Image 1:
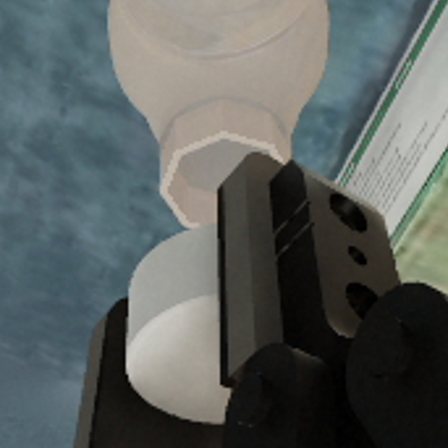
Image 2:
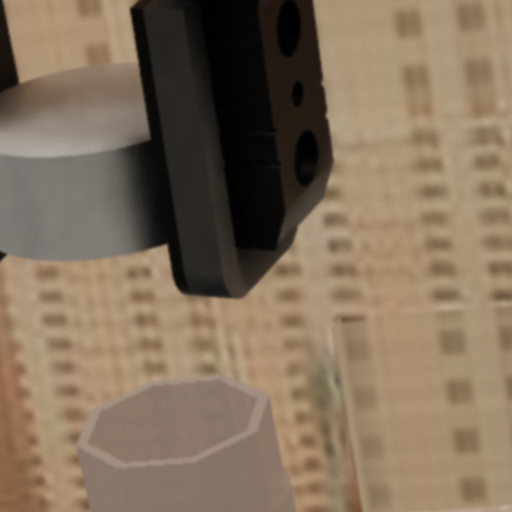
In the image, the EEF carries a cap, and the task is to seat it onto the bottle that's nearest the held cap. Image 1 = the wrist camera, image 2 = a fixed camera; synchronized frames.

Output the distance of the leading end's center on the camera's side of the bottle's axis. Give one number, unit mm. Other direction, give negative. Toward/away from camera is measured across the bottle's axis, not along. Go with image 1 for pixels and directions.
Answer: 2.8
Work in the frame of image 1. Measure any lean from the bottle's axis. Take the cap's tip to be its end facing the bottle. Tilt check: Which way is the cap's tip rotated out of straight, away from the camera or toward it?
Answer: The tip is rotated 3.1° toward the camera.
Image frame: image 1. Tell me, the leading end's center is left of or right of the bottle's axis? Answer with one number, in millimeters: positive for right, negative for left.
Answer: -0.6
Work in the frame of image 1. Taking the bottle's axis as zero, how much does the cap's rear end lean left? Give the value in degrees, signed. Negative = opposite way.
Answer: -1.3
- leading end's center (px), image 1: [229, 292]
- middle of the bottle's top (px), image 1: [227, 186]
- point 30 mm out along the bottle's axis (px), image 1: [233, 305]
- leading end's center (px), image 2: [105, 211]
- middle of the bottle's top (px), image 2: [172, 420]
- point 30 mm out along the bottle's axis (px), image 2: [127, 203]
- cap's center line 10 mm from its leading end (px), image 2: [93, 134]
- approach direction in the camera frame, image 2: [0.21, 0.88, 0.43]
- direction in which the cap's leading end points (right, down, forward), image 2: [0.16, 0.90, 0.41]
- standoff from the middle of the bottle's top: 29.8 mm
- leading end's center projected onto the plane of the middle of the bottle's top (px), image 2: [151, 427]
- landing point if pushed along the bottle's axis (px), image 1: [223, 175]
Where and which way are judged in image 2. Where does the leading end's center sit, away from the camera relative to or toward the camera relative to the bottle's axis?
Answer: toward
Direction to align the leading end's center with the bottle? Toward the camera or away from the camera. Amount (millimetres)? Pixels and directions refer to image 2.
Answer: away, 0.8 mm
